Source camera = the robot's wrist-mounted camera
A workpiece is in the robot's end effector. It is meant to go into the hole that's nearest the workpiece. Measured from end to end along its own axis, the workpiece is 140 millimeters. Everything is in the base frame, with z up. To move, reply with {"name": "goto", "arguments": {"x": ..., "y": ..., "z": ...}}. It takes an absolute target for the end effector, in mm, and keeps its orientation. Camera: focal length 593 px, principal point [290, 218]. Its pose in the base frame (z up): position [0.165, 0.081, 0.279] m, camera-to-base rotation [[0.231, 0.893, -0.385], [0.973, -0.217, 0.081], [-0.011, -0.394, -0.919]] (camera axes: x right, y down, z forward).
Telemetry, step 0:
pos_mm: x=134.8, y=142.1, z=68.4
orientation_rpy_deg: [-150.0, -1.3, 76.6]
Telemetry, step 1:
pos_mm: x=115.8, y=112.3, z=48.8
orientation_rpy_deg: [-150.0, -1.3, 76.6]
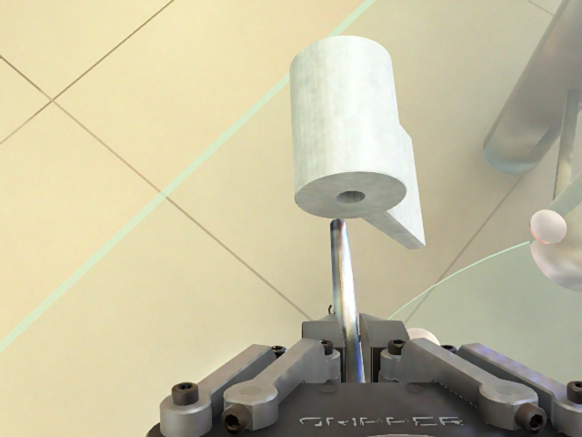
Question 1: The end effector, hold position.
{"name": "goto", "arguments": {"x": 115.8, "y": 112.3, "z": 48.8}}
